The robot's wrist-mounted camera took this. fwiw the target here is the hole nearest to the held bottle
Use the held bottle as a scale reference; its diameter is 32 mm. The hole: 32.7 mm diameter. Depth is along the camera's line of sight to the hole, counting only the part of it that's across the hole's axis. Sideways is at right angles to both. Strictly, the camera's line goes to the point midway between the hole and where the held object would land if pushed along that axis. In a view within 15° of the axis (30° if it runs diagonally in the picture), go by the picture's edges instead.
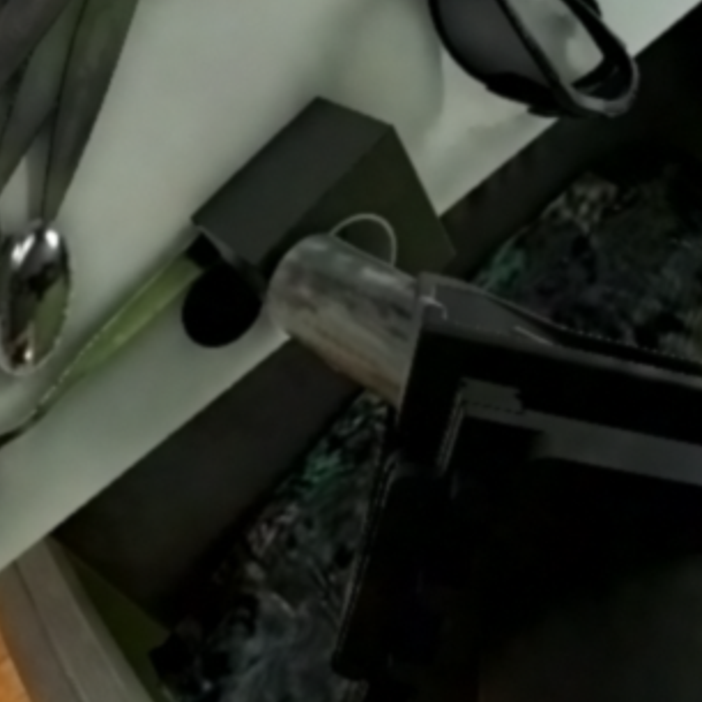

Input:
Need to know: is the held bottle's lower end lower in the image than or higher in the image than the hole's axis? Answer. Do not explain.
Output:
lower
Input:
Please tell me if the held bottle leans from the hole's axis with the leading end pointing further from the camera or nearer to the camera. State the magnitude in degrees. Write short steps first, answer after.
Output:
Leading end at (308, 283)
30 mm back along its center line: (382, 327)
If it were straight, that would be at (373, 330)
The difference has a component of 6.3 px further from the camera
At about 2.26 px/mm, that's 6.3 / 2.26 = 2.8 mm
Its rear end leans asin(2.8 / 30) = 5° that way, so its leading end points nearer to the camera
Final answer: 5° nearer
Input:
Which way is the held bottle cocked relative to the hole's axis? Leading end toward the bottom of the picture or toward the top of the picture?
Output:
down
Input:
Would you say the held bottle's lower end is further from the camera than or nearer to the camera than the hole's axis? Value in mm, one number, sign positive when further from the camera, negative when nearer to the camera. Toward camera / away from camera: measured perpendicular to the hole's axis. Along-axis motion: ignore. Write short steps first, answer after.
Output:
Leading end at (308, 283), hole at (353, 267)
Gap along the axis ≈ 2.6 mm
Pushed straight in, it lands at (303, 280)
Its miss has a component of 34.1 px nearer to the camera
Scale that way ≈ 2.24 px/mm
Offset = 34.1 / 2.24 = 15.2 mm
Final answer: -15.2
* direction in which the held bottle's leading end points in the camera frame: [-0.66, -0.42, 0.63]
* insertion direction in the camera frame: [-0.57, -0.44, 0.69]
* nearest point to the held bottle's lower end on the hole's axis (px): (358, 270)
